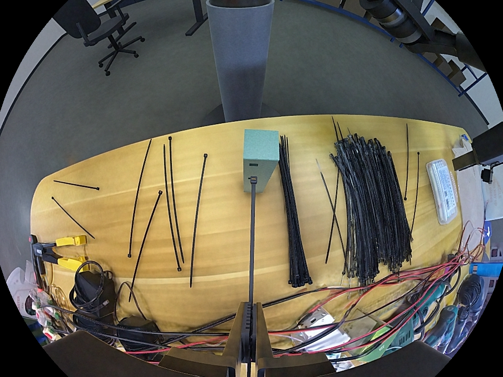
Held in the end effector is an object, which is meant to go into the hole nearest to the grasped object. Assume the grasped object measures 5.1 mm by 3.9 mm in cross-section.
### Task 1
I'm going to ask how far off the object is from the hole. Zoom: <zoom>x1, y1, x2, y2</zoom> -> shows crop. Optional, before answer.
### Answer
<zoom>210, 130, 310, 230</zoom>
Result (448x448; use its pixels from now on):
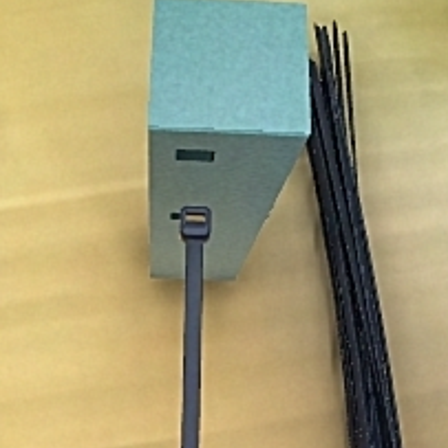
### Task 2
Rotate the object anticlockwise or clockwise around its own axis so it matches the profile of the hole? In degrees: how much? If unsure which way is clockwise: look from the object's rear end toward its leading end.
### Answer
Hard to tell from this view: probably between 20° clockwise and 14° anticlockwise. A closer look or another angle would help.
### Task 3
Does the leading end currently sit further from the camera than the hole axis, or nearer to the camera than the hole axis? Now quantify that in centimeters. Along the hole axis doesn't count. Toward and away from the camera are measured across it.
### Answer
0.70 cm nearer
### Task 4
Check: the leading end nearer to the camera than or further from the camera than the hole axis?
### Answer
nearer
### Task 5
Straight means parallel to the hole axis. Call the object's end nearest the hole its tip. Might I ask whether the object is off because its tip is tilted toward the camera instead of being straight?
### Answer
No
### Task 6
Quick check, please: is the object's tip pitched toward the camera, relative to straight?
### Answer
No
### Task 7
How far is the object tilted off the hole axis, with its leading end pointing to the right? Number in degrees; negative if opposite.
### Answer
0
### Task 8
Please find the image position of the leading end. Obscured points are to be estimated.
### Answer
[195, 209]
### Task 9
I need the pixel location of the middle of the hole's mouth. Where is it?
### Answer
[194, 155]
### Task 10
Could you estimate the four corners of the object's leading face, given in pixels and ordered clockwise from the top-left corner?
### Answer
[180, 204], [211, 205], [210, 214], [179, 213]
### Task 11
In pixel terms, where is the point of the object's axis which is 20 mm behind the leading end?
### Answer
[193, 325]
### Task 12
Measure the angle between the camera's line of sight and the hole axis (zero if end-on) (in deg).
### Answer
70
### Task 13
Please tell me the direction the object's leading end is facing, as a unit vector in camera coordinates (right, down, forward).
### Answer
[0.02, -0.95, 0.32]
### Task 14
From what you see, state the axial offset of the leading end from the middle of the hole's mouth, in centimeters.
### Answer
1.22
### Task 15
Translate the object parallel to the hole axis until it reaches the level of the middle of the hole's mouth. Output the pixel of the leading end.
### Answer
[197, 141]
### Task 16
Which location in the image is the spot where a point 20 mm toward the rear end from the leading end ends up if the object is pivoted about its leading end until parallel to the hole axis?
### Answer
[192, 327]
